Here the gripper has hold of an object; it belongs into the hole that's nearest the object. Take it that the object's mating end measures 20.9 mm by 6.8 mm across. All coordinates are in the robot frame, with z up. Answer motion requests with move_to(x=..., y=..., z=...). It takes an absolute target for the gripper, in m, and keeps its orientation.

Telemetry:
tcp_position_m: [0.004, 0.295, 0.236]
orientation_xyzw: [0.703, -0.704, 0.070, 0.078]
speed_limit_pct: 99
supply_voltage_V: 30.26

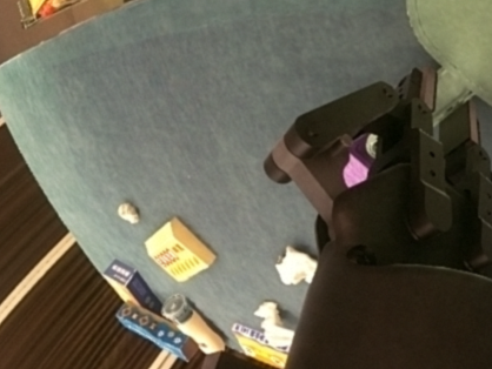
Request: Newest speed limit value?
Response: 99%

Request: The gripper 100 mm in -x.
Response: move_to(x=-0.096, y=0.295, z=0.236)
